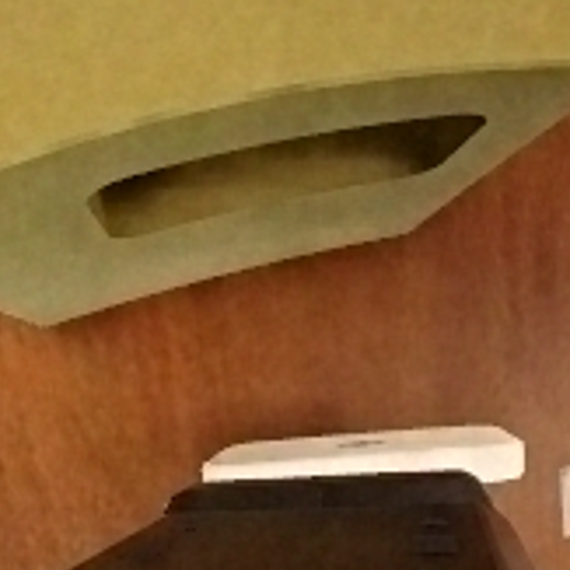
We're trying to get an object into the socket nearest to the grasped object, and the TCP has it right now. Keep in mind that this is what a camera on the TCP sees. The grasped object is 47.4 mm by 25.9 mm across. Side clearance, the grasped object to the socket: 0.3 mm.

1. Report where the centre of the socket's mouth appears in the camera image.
x=286, y=174
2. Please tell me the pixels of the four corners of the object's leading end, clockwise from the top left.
x=193, y=469, x=227, y=444, x=494, y=423, x=531, y=442
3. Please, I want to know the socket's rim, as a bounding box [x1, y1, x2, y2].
[77, 110, 500, 243]
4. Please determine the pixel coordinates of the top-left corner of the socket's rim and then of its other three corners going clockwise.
x=77, y=192, x=500, y=110, x=432, y=173, x=114, y=243
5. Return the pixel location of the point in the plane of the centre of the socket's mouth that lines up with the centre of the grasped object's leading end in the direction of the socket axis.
x=301, y=206
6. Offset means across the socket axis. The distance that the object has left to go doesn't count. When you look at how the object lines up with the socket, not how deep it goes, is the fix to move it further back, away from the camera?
No
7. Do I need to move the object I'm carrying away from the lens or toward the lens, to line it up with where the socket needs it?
I need to move it toward the lens.
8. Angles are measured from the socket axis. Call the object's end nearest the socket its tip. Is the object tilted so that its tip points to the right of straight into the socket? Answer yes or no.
yes
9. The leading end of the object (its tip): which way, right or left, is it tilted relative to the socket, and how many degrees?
Right, 10°
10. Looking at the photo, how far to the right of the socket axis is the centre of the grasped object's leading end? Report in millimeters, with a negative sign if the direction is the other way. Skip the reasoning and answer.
1.0
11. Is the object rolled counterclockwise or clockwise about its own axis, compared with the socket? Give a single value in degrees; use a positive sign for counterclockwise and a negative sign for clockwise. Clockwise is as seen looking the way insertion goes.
12
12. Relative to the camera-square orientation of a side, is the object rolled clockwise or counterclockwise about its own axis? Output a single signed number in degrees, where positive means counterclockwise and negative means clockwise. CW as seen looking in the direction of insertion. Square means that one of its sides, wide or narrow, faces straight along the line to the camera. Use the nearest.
0
